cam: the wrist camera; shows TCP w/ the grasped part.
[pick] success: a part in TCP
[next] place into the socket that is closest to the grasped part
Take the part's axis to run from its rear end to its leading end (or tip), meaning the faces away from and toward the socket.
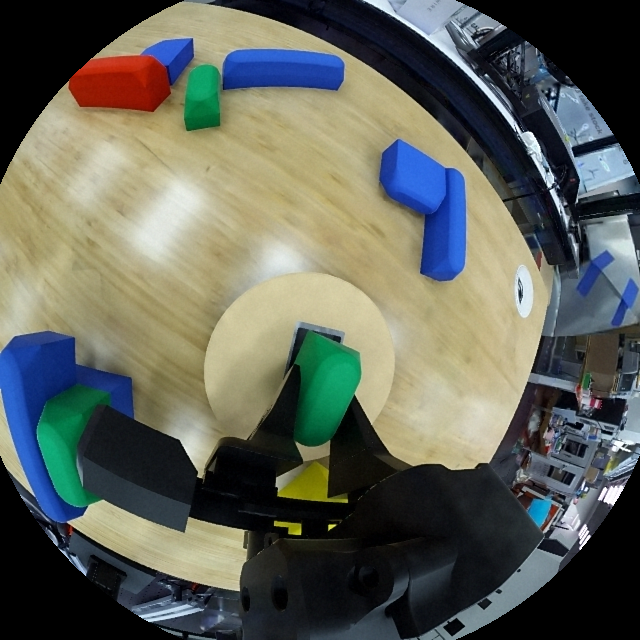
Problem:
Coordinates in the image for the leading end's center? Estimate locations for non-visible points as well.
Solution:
[310, 381]
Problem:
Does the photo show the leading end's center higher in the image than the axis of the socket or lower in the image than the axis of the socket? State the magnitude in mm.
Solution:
lower, 1.0 mm
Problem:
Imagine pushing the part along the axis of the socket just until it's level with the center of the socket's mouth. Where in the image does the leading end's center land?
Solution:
[307, 378]
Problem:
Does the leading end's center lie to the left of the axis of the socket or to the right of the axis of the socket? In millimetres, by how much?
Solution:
left, 2.2 mm
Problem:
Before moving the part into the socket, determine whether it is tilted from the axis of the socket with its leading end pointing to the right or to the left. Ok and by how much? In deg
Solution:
right, 2°
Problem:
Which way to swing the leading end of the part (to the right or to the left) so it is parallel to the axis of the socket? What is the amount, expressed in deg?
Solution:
left, 2°
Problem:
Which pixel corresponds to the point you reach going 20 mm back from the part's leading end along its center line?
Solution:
[318, 392]
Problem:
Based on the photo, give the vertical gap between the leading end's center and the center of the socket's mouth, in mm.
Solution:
8.3 mm
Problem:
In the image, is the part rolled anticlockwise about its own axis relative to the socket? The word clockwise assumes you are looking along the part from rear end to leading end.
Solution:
no
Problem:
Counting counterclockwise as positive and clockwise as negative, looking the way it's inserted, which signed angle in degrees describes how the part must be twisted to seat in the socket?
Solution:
10°
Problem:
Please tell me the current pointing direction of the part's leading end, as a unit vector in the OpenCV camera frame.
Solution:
[-0.29, -0.09, 0.95]
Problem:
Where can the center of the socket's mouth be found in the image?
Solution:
[309, 376]
